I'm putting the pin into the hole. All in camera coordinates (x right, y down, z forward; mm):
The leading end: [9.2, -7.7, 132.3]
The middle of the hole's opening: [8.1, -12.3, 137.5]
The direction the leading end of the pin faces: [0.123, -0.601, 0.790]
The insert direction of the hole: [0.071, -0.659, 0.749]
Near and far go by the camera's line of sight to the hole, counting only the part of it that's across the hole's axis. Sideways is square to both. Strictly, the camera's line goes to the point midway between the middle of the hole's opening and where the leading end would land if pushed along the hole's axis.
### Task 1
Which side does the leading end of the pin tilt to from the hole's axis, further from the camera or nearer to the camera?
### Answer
further
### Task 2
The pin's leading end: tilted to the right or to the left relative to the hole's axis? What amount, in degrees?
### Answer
3° right
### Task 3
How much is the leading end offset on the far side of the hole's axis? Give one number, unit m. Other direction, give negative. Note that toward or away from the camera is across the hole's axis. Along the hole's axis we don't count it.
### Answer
0.0000
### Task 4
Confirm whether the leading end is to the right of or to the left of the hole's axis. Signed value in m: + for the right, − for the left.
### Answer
0.0015
